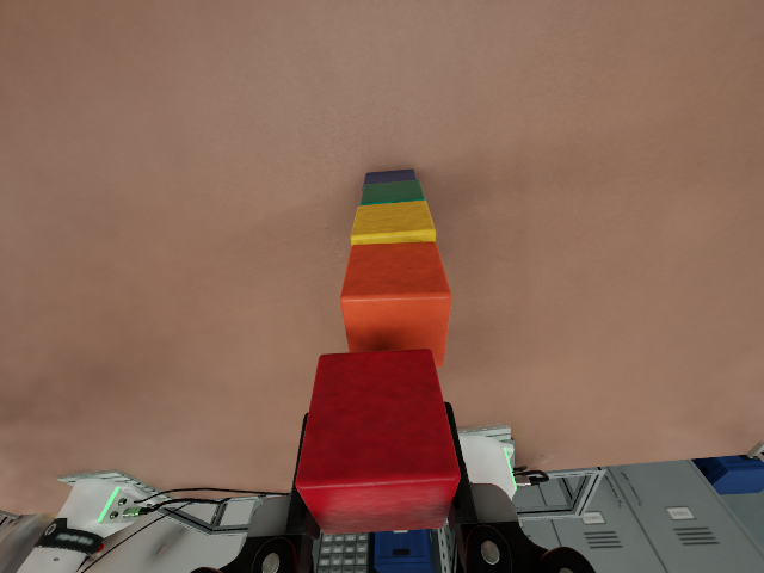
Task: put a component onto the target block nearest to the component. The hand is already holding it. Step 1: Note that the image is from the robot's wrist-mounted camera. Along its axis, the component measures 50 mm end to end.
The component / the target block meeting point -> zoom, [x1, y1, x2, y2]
[220, 203, 590, 573]
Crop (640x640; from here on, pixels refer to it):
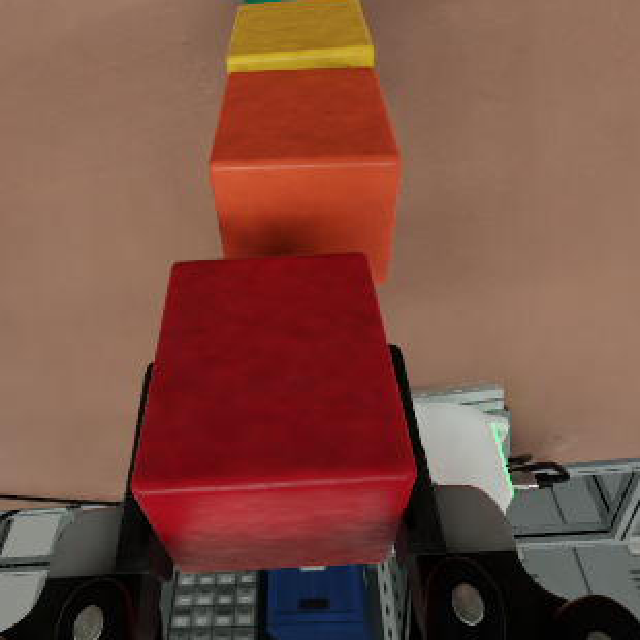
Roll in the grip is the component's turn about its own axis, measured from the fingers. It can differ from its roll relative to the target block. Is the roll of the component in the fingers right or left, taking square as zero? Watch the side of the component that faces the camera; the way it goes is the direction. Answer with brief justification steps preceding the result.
Across its leading end, its midline runs from (186, 316) to (360, 307)
Square in the fingers, that would run from (187, 317) to (361, 305)
So it's rolled about 2° right
Answer: right
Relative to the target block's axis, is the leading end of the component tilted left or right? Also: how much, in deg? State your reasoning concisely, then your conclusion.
Leading end at (273, 311)
30 mm back along its center line: (277, 427)
If it were straight, that would be at (269, 427)
The difference has a component of 7.0 px right
At about 4.43 px/mm, that's 7.0 / 4.43 = 1.6 mm
Its tail end leans asin(1.6 / 30) = 3° that way, so its leading end points left
Answer: left, 3°
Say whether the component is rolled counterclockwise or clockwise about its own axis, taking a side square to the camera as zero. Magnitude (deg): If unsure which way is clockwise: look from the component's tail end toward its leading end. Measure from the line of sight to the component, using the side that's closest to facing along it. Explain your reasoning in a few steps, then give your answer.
Across its leading end, its midline runs from (186, 316) to (360, 307)
Square to the camera, that would run from (186, 314) to (360, 308)
So it's rolled about 2° counterclockwise
Answer: counterclockwise, 2°
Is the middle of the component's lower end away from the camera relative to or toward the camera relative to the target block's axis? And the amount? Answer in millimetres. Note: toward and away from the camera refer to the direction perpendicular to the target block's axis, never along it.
away, 14.9 mm
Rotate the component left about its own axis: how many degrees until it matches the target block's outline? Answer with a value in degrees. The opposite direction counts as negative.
1
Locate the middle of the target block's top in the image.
(306, 232)
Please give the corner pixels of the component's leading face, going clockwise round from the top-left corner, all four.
(171, 258), (366, 247), (356, 354), (199, 363)
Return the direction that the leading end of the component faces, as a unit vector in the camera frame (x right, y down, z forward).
[-0.03, -0.59, 0.80]
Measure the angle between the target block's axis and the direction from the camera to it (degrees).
47°
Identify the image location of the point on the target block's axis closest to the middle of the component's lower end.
(307, 277)
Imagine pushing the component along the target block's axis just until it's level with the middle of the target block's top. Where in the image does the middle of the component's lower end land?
(275, 266)
